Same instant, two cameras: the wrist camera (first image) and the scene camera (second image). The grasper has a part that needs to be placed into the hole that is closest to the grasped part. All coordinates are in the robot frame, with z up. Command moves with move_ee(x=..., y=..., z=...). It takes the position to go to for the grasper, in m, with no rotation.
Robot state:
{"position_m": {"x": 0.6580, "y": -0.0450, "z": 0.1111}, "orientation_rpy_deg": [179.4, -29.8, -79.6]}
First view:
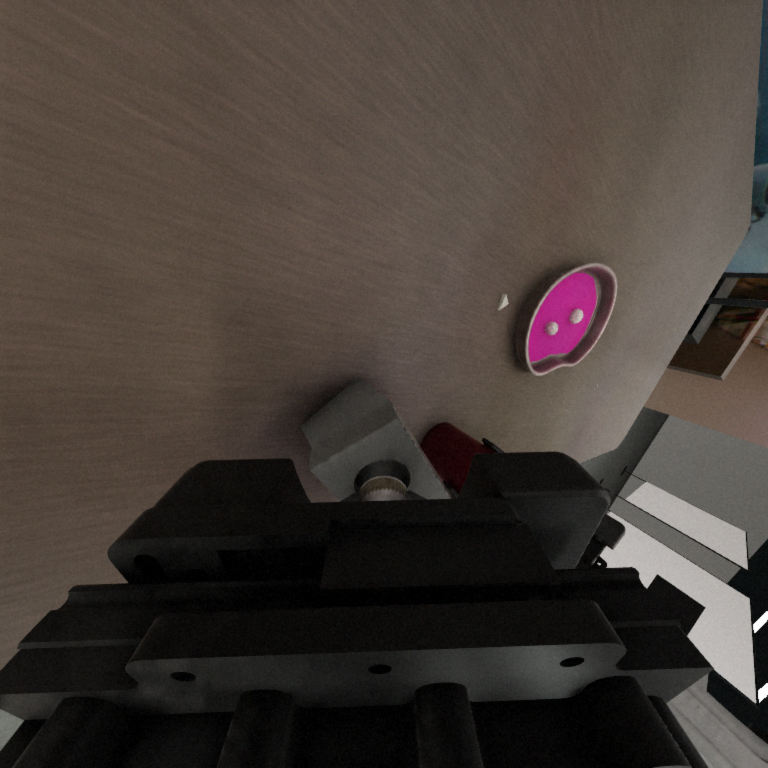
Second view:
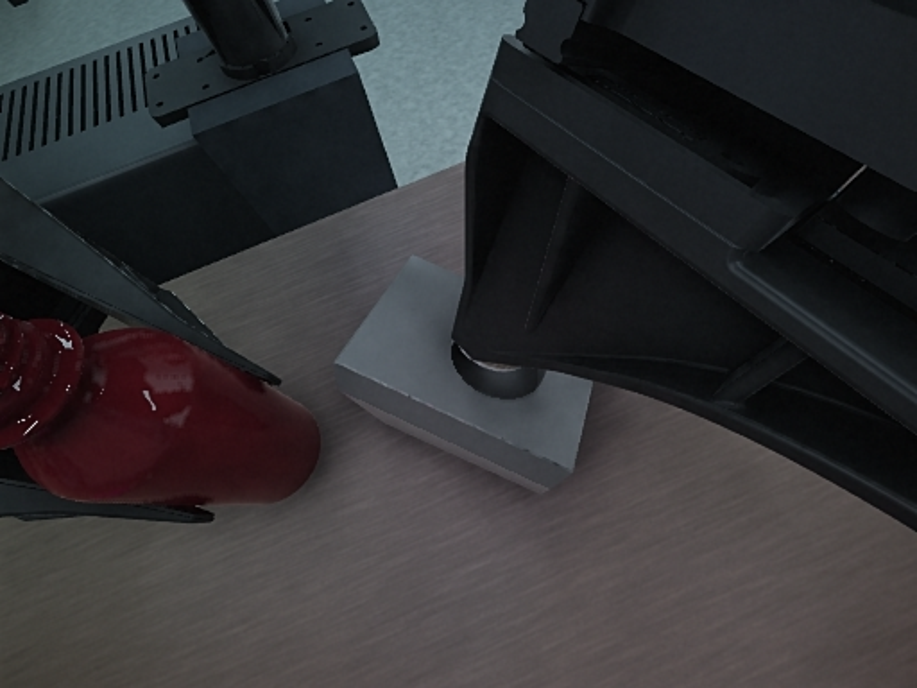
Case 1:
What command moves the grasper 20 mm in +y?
move_ee(x=0.6580, y=-0.0250, z=0.1111)
